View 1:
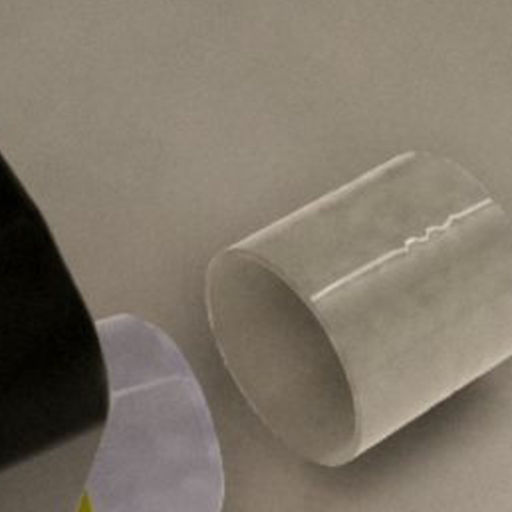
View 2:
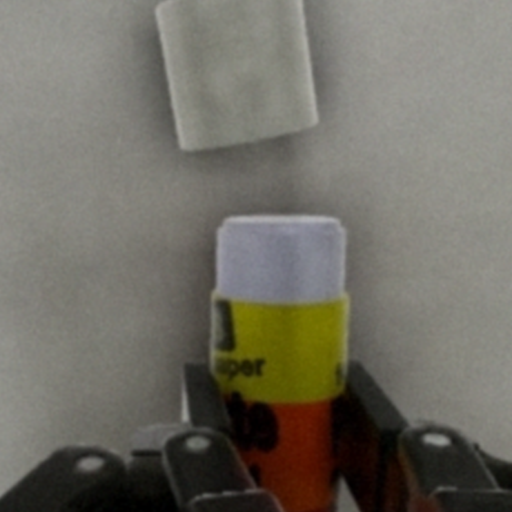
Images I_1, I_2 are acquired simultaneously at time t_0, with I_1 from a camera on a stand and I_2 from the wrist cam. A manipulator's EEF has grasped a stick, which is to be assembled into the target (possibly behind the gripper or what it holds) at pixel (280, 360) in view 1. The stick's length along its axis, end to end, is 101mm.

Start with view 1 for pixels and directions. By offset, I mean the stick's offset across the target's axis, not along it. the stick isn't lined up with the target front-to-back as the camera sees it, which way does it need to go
back, away from the camera
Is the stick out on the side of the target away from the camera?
No
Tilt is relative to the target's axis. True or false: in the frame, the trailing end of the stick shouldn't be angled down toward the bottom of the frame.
False
